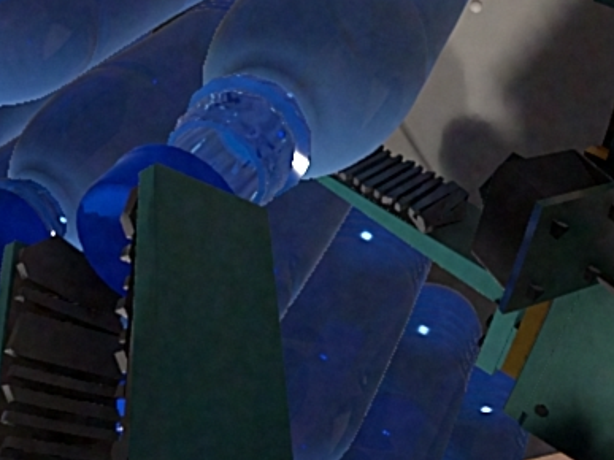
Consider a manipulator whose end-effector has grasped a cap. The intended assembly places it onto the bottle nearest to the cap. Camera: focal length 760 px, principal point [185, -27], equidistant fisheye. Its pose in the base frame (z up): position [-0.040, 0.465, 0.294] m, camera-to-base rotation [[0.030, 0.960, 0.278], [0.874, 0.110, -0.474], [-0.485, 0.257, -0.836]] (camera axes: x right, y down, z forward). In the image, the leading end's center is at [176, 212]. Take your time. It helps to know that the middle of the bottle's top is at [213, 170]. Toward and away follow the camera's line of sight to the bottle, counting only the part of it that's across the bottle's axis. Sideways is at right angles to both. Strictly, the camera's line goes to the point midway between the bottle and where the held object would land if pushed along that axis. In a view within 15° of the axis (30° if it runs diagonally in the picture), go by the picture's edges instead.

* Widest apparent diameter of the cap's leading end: 153 px
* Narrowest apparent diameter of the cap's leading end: 107 px
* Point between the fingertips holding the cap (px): [127, 236]
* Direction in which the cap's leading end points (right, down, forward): [0.49, -0.27, 0.83]
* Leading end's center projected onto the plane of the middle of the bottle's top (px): [224, 163]
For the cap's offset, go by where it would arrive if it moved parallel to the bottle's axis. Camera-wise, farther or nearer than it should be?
Nearer
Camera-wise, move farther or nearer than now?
Farther
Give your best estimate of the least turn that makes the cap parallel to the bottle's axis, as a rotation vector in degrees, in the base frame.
[0, -1, 0]
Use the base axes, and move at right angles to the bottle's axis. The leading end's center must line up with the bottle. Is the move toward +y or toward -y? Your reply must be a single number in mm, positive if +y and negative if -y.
-2.6
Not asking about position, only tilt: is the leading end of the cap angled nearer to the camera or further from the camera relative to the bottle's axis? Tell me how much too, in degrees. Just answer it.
1° nearer
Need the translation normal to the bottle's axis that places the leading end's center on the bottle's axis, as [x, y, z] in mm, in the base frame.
[2.4, -2.6, 0.0]
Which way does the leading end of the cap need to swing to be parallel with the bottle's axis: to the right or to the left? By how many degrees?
0°
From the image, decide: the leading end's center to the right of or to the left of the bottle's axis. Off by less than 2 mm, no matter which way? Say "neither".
neither
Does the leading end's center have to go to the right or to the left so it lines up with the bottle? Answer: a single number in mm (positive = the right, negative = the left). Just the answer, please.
-0.6
